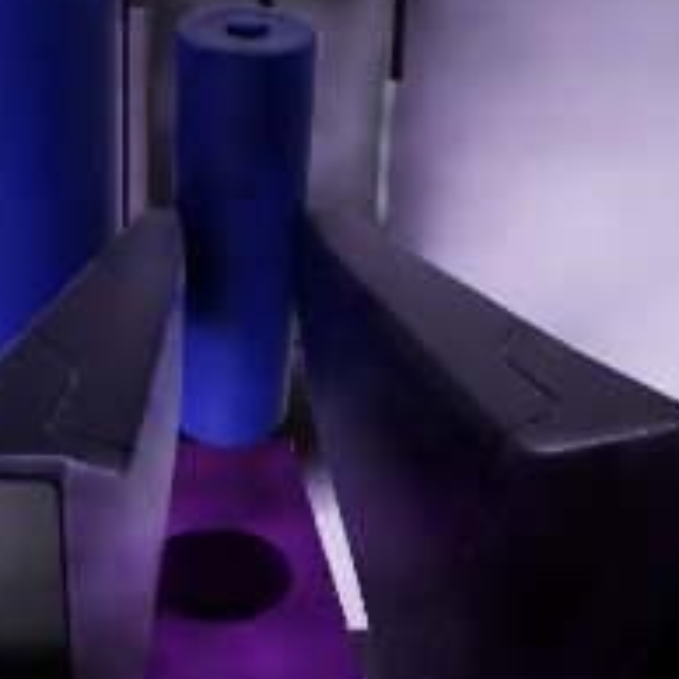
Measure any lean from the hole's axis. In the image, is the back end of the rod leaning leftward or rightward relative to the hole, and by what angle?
Rightward, 2°
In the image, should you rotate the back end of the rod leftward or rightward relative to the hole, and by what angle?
Leftward, 2°
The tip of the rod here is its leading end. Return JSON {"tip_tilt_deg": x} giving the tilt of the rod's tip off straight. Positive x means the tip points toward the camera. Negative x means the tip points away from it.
{"tip_tilt_deg": -12}
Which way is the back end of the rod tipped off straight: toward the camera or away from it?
The back end is tipped toward the camera.
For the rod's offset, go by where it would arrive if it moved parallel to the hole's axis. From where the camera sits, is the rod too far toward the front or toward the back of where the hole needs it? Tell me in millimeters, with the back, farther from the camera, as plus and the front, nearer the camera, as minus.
+7.5 mm
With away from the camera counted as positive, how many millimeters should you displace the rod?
-7.5 mm
